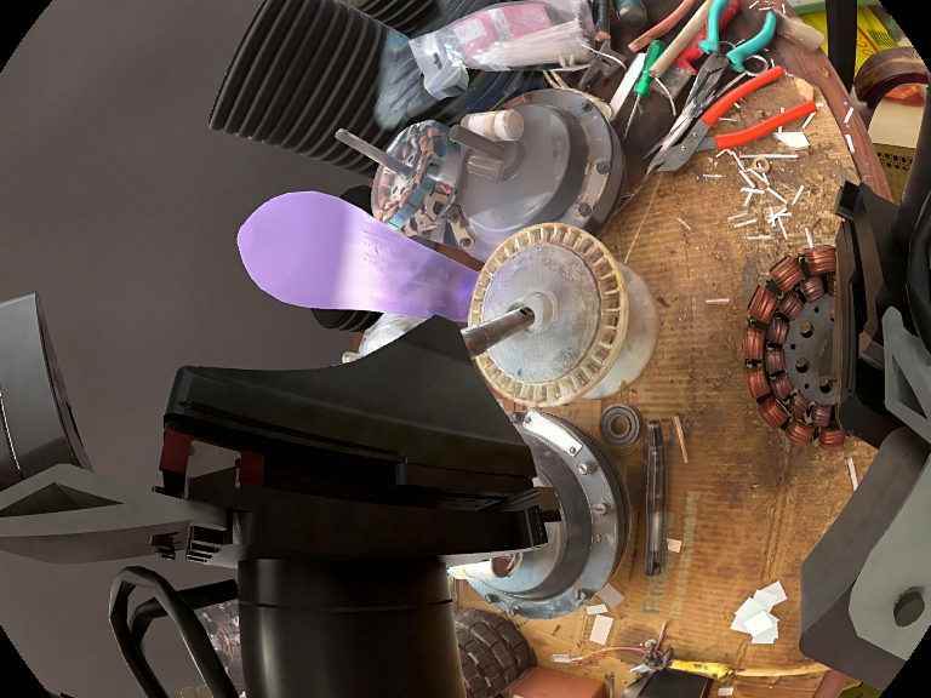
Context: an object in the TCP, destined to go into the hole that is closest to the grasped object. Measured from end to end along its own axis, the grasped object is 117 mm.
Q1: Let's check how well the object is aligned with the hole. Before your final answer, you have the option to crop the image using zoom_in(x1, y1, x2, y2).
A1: zoom_in(470, 240, 600, 370)
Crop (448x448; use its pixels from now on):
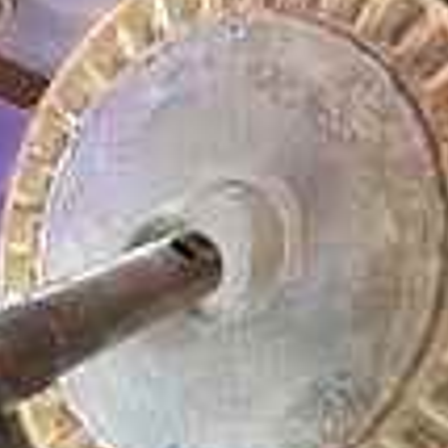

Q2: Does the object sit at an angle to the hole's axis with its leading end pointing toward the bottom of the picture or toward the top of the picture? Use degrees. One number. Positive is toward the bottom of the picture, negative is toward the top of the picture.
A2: -15

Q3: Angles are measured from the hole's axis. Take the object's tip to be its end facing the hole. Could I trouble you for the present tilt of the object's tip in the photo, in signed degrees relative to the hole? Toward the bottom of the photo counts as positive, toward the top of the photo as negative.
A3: -15°

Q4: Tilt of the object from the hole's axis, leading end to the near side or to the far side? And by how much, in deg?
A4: 17° to the far side

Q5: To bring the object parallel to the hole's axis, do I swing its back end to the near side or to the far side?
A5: Far side

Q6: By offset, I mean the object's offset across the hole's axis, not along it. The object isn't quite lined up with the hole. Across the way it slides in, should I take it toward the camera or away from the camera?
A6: toward

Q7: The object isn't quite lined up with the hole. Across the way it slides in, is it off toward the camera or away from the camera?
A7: away

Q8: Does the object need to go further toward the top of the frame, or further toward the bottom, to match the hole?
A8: Further toward the top

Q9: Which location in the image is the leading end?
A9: (191, 265)

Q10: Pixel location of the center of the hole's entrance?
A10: (225, 249)

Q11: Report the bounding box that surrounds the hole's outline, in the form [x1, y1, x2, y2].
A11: [169, 180, 285, 319]

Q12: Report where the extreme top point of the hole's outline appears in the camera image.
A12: (241, 180)

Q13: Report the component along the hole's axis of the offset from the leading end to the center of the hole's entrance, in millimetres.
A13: 3.6

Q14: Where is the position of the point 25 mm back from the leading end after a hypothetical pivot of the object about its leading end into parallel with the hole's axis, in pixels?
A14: (110, 246)

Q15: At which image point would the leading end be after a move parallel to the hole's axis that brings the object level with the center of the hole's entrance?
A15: (201, 267)
